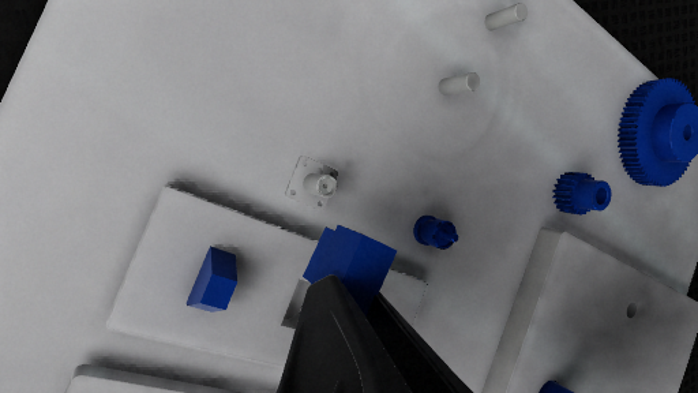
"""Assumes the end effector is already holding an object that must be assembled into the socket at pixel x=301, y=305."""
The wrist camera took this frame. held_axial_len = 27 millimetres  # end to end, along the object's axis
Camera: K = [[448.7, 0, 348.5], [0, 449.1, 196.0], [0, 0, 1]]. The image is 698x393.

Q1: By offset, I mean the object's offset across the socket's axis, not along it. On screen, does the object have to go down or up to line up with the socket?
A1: Down

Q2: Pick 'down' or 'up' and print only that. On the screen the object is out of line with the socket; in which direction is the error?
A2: up

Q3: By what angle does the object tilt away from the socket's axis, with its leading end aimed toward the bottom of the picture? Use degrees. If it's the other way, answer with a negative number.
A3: 0

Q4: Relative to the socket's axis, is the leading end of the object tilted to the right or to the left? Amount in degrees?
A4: 0 degrees

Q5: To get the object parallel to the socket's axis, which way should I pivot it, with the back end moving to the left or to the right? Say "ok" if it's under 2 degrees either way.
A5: ok
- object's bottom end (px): [325, 256]
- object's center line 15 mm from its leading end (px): [345, 268]
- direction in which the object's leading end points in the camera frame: [-0.43, -0.11, 0.90]
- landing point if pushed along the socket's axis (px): [293, 238]
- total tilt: 0 degrees
